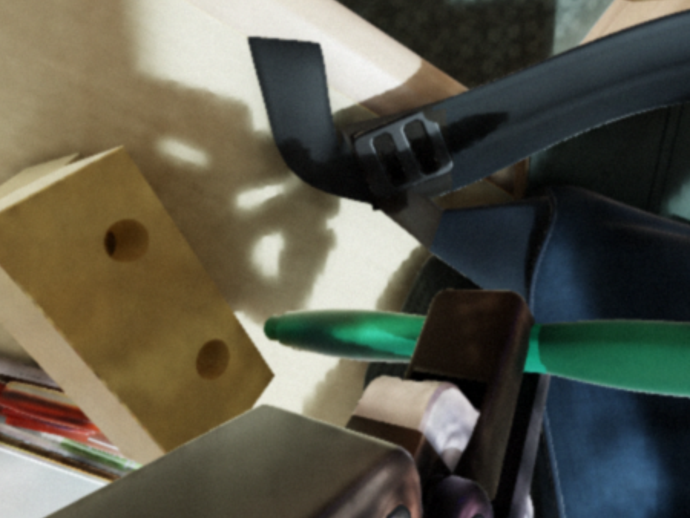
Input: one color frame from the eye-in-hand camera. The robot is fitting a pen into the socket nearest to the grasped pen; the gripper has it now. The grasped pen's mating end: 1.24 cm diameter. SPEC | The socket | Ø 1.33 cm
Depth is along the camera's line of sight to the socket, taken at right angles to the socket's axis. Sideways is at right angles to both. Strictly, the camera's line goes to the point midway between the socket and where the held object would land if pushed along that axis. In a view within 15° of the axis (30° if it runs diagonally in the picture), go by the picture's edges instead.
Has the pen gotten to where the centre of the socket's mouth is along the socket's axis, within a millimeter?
No
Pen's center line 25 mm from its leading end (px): (327, 331)
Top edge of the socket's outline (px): (217, 338)
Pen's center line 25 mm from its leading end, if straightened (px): (330, 332)
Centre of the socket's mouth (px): (213, 359)

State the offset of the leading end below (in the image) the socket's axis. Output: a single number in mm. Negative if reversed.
-12.1

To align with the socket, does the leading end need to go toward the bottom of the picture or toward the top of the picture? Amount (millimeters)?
Down, 12.1 mm
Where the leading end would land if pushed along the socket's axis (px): (226, 323)
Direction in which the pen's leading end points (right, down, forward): [-0.77, 0.15, 0.62]
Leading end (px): (271, 327)

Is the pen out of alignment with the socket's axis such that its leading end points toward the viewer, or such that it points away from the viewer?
Away
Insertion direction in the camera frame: [-0.81, 0.13, 0.58]

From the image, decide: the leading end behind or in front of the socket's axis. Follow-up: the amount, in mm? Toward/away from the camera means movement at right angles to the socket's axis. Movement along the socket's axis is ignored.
Behind, 2.3 mm

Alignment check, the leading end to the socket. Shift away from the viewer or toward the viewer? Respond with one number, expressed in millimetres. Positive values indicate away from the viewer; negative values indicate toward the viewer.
-2.3
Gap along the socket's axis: 22.9 mm
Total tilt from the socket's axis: 3.4°
